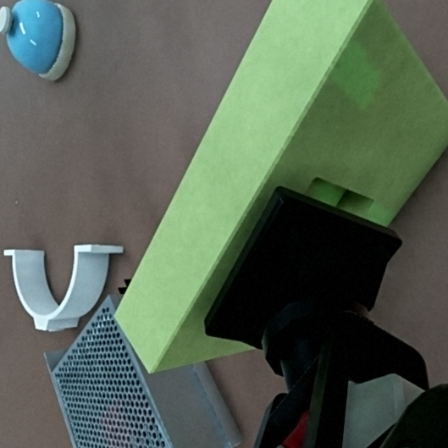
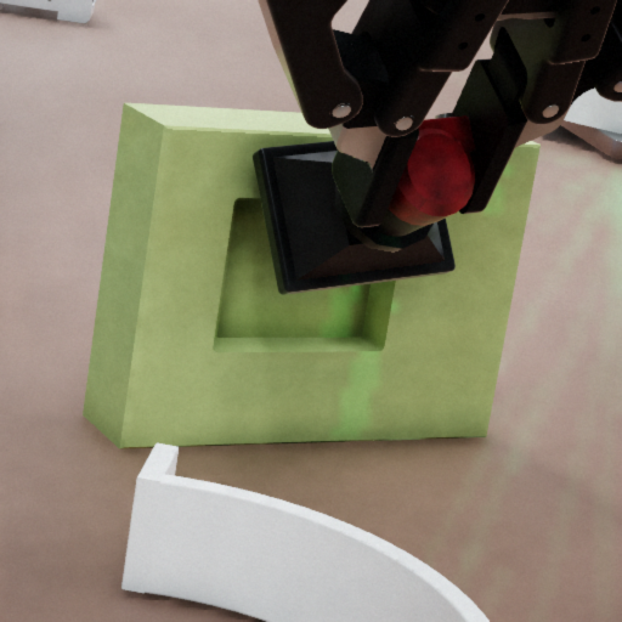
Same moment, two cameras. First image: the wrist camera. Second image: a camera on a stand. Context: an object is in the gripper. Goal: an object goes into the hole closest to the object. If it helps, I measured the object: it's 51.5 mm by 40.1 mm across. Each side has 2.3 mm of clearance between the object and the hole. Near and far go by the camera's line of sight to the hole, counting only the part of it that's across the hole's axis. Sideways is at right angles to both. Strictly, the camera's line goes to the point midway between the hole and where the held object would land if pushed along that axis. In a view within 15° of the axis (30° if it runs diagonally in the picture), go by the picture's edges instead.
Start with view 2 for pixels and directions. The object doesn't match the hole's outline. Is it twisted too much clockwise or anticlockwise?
anticlockwise
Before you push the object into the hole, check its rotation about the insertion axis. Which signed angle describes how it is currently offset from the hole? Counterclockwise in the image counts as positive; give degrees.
+8°
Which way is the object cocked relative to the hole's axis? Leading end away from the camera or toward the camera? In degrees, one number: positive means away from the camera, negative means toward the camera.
20
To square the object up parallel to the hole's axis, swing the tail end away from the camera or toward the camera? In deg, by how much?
20° away
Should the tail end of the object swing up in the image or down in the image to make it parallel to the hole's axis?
down
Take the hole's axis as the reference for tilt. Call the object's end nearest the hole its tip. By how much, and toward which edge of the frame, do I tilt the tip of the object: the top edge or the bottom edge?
23° toward the top edge
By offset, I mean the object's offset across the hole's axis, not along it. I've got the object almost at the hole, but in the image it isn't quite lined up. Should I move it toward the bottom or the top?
bottom
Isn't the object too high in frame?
Yes
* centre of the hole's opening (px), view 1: [305, 254]
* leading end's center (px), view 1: [296, 275]
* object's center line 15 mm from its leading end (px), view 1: [307, 311]
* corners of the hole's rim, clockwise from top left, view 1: [315, 176], [375, 200], [298, 307], [226, 316]
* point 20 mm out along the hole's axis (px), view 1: [342, 290]
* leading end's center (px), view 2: [349, 214]
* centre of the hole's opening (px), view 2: [311, 277]
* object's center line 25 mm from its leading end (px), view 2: [386, 192]
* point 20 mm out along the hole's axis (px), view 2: [345, 298]
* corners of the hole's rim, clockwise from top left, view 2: [234, 197], [408, 203], [383, 351], [212, 352]
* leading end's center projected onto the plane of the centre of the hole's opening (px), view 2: [326, 202]
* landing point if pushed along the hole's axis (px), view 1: [269, 249]
